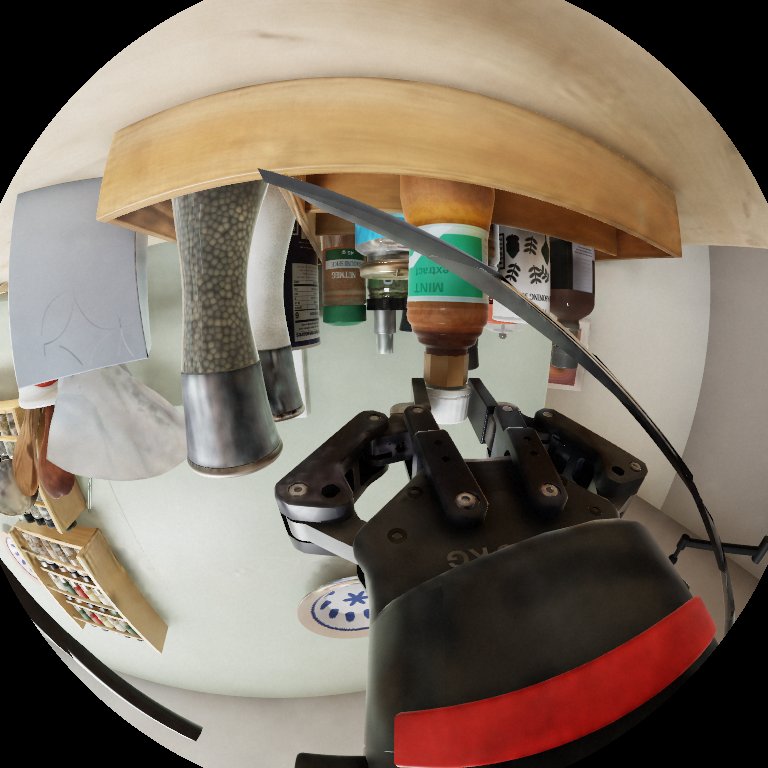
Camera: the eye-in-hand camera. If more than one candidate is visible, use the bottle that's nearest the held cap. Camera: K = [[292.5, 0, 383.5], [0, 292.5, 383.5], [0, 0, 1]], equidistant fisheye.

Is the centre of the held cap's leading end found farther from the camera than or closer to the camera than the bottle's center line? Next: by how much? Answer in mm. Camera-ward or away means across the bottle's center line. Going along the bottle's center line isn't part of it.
Hard to tell from this view: somewhere between 3.0 mm closer and 7.0 mm farther. I'd look again from closer, or from another side.

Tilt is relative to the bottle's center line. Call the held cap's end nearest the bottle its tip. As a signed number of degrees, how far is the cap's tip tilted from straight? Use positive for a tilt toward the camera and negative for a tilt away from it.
-3.7°

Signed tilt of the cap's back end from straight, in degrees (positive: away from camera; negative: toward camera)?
-3.7°

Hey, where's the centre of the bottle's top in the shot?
[445, 381]

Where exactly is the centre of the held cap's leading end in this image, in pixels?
[445, 385]

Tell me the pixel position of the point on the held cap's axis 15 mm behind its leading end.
[443, 410]

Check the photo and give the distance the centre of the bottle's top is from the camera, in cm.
16.5 cm

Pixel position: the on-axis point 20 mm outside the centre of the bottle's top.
[443, 414]

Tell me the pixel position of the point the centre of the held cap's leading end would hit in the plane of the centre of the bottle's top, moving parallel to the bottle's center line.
[445, 379]
